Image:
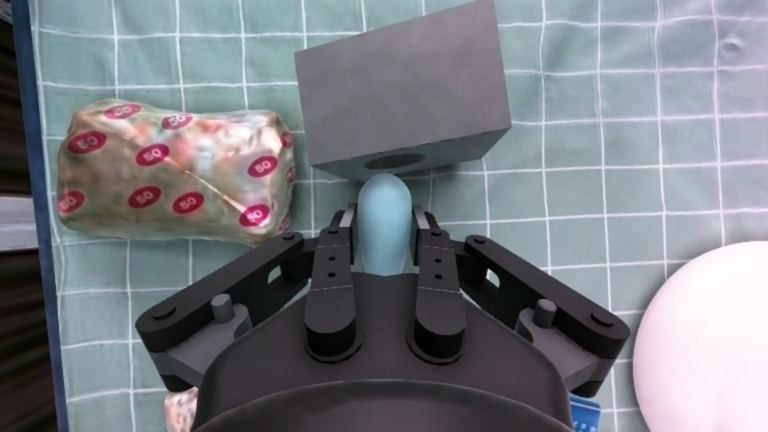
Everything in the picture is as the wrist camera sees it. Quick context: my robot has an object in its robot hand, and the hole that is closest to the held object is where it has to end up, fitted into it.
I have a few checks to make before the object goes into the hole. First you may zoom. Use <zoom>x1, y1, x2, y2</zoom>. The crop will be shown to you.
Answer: <zoom>310, 140, 510, 340</zoom>
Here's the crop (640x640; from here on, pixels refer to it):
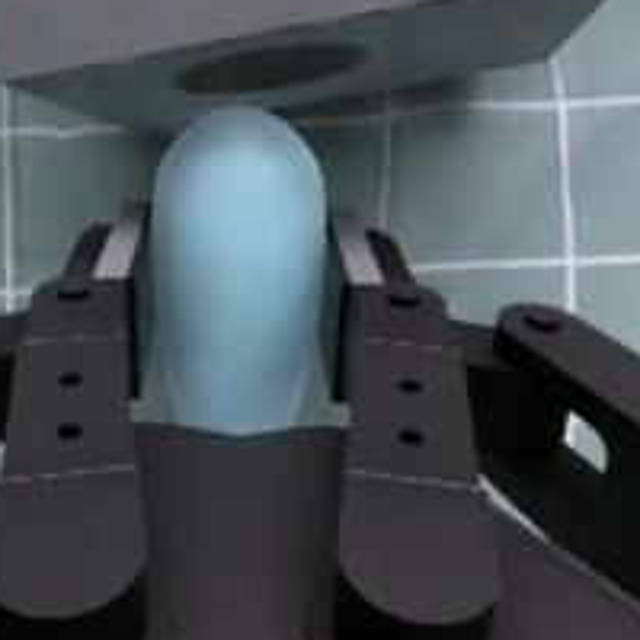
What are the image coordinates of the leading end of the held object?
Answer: (239, 107)
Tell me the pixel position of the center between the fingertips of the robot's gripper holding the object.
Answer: (237, 261)
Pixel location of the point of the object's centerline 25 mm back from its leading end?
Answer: (238, 245)
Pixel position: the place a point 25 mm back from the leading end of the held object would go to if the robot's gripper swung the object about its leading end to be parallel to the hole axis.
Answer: (258, 243)
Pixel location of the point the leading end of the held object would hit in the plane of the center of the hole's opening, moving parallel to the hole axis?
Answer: (234, 73)
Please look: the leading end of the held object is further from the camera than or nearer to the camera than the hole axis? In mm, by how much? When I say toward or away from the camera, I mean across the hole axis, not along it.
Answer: Hard to tell from this view: probably between 11 mm nearer and 1 mm further. I'd look again from closer, or from another side.
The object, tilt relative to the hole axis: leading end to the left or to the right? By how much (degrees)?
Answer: 8° right
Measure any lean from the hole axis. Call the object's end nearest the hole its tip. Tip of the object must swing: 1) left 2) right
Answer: 1
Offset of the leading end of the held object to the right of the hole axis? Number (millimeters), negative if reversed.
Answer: -7
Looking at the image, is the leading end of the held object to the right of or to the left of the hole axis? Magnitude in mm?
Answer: 7 mm left
